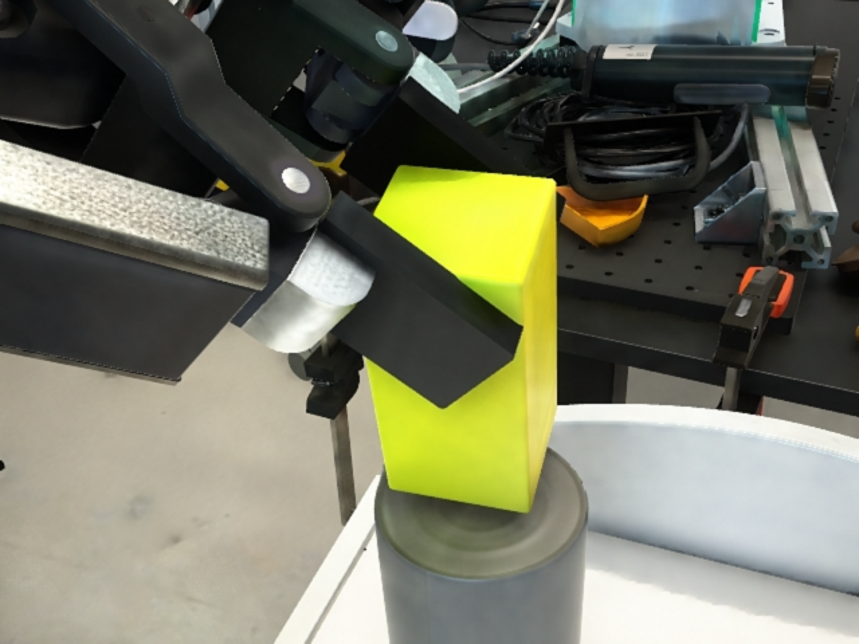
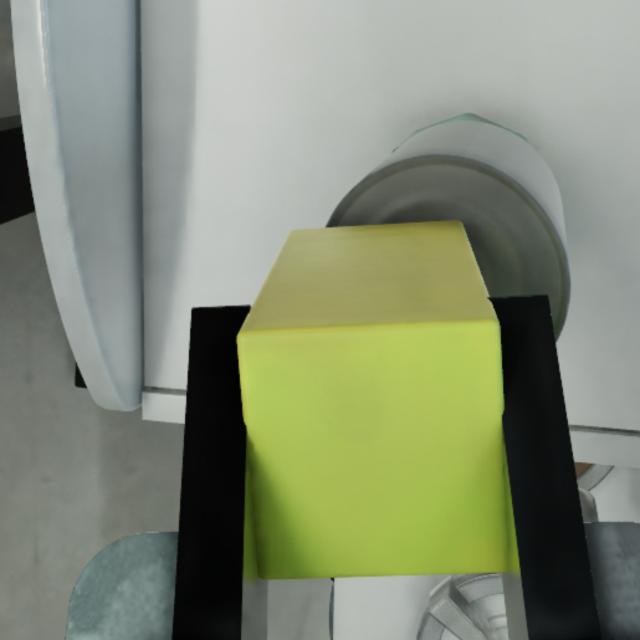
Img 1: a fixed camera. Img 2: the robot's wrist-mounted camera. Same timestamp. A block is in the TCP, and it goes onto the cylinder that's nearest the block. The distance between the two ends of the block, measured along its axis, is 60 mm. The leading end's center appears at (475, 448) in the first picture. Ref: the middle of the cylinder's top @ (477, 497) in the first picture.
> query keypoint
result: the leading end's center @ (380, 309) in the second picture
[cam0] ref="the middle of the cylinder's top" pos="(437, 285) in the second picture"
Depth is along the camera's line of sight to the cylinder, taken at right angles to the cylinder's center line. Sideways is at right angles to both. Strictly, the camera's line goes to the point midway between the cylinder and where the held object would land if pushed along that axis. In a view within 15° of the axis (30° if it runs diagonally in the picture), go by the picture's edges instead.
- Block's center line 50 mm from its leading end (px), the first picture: (459, 265)
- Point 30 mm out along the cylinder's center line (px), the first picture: (473, 382)
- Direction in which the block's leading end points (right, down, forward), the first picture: [0.09, 0.73, 0.68]
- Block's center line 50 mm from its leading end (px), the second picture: (376, 420)
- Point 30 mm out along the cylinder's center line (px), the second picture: (416, 338)
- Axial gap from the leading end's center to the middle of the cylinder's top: 4.7 mm
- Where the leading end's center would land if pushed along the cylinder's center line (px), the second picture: (384, 301)
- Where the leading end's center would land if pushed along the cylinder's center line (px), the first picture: (475, 465)
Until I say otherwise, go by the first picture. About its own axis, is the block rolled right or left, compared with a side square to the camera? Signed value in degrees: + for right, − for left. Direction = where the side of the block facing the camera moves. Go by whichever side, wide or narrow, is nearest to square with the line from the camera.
-18
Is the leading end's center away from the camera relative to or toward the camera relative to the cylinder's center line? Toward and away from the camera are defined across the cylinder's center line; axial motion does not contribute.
Away
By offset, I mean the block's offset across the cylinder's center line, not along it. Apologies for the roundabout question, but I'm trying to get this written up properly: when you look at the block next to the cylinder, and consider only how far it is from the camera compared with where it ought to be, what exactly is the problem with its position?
It's too far from the camera
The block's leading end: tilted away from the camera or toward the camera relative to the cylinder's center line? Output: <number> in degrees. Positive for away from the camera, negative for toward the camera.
8
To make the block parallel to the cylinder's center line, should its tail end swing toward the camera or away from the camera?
Away
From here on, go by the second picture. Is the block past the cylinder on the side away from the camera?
Yes
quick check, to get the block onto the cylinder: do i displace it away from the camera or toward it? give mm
toward the camera, 6.8 mm
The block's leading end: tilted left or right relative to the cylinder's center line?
Left
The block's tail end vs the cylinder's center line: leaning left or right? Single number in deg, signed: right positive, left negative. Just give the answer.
7
